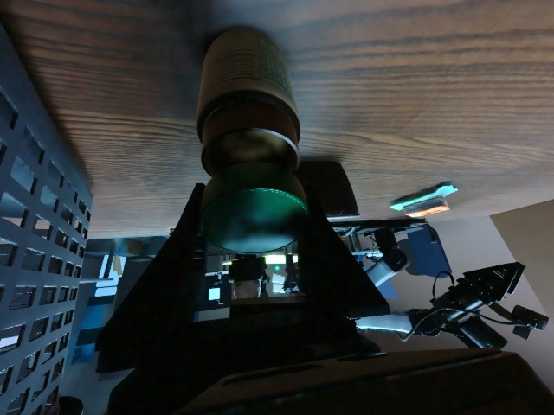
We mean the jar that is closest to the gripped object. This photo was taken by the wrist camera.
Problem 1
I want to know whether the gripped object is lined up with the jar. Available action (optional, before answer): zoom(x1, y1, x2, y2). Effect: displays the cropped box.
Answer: zoom(130, 40, 340, 250)
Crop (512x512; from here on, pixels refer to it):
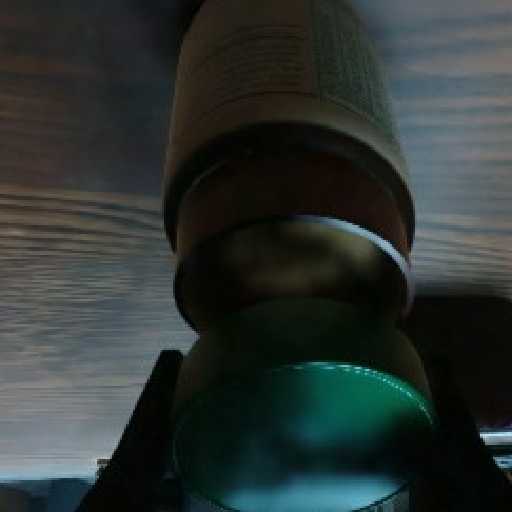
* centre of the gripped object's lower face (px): (306, 401)
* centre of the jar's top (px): (299, 308)
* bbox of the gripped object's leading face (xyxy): [178, 298, 423, 469]
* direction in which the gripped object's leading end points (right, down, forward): [-0.12, -0.74, 0.66]
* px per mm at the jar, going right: 3.9
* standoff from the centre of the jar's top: 17.9 mm
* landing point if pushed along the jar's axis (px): (303, 346)
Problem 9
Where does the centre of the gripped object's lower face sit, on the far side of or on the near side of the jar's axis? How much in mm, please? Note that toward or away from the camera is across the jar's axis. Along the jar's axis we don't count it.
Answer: 18.6 mm to the far side
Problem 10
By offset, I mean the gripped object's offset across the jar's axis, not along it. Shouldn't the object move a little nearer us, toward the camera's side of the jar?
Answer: Yes
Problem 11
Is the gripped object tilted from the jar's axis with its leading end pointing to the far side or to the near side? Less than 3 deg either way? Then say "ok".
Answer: far side
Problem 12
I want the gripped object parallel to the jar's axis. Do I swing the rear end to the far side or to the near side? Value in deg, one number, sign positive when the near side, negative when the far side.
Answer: -20.0
